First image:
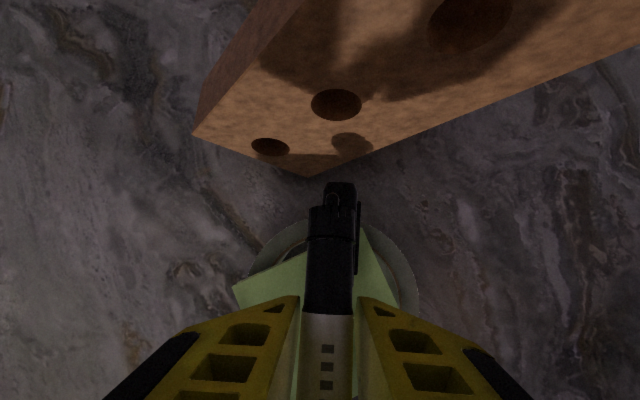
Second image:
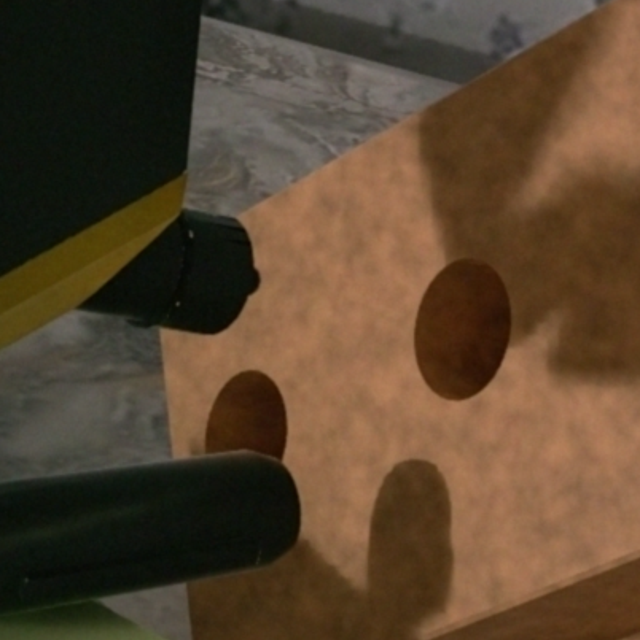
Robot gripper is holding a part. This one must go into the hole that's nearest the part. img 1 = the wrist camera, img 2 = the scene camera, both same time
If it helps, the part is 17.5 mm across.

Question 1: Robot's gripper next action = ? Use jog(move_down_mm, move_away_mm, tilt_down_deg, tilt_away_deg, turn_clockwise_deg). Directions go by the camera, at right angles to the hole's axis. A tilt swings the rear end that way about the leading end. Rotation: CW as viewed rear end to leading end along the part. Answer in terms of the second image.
jog(1.8, 0.7, 1, 0, 0)
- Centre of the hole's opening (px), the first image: (336, 106)
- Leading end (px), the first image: (332, 193)
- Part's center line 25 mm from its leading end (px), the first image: (329, 262)
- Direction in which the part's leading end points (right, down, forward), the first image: [0.05, -0.95, 0.31]
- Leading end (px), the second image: (257, 282)
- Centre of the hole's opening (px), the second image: (461, 329)
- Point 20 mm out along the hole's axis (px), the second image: (357, 311)
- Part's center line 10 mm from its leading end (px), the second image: (198, 271)
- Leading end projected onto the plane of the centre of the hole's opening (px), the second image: (466, 317)
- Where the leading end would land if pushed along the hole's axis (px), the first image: (336, 103)
